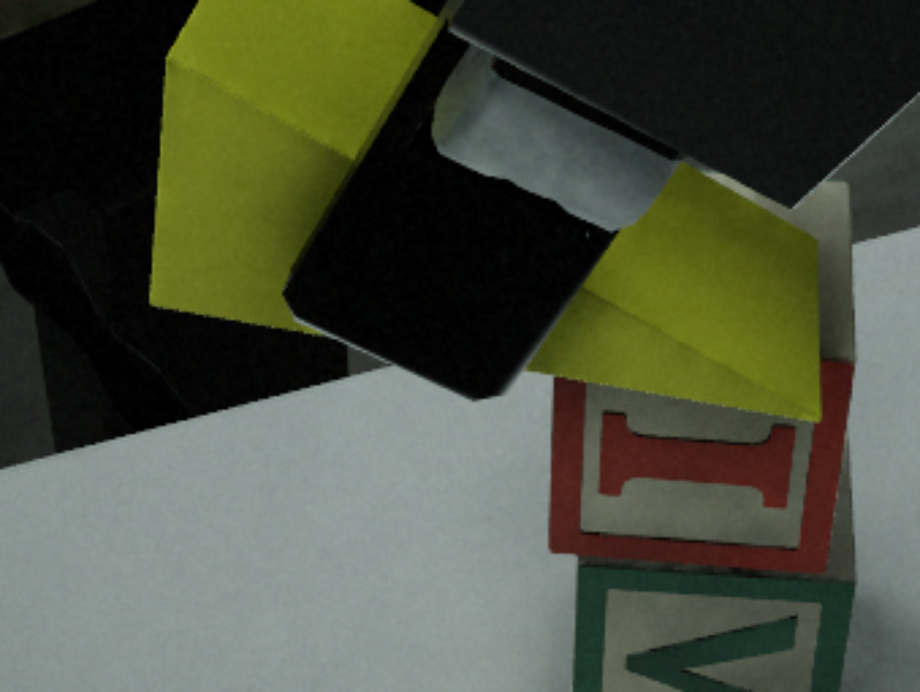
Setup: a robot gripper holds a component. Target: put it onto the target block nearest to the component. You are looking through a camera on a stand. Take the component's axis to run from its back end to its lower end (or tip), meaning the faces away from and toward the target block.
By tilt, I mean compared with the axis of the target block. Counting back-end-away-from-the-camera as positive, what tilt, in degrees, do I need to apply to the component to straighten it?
-4 degrees
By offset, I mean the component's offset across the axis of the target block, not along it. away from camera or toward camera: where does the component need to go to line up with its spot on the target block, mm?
away from camera, 13 mm
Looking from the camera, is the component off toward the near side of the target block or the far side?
Near side
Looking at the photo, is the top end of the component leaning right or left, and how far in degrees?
Right, 6°
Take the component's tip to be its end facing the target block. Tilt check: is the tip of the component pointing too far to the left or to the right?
left
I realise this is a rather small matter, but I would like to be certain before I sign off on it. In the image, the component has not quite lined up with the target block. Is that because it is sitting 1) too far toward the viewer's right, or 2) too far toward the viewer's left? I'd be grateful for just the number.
2
